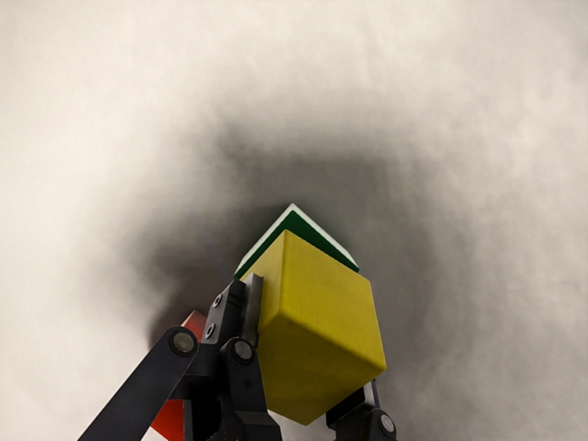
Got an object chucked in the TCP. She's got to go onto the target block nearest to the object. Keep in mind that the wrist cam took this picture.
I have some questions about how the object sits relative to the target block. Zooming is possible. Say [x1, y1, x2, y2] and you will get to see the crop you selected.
[160, 130, 430, 400]
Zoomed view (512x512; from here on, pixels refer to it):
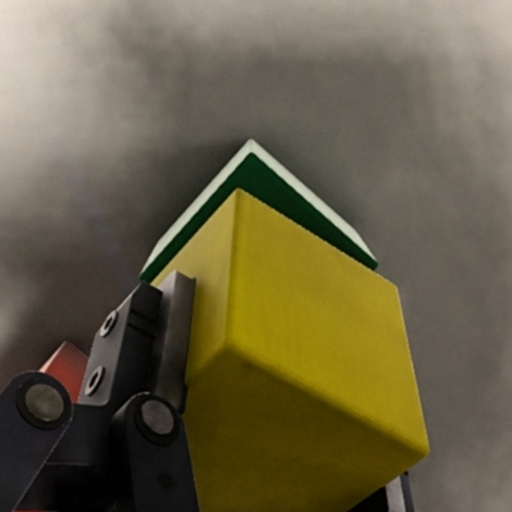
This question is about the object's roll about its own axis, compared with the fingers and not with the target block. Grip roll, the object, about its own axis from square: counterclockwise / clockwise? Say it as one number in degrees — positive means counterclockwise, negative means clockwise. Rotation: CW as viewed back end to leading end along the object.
0
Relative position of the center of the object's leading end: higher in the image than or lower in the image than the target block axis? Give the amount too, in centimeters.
Lower, 0.03 cm
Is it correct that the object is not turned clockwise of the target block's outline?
Yes
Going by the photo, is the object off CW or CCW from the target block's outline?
It's off 5° CCW.
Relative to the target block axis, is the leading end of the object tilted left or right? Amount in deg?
Right, 1°
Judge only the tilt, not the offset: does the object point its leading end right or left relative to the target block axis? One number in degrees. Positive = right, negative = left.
1
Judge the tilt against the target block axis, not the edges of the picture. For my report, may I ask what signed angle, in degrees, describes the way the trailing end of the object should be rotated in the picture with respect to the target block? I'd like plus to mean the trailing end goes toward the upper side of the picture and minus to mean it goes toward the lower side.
+26°
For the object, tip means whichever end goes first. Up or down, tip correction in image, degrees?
Down 26°
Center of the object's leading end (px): [259, 298]
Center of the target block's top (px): [258, 272]
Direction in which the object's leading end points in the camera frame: [0.02, -0.55, 0.84]
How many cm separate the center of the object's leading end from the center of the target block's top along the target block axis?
Hard to tell when looking along the axis: roughly 2.10 to 4.40 cm. A look from the side would help.
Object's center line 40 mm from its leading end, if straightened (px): [261, 355]
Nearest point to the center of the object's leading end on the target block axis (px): [259, 296]
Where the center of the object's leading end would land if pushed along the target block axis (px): [257, 273]
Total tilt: 26°
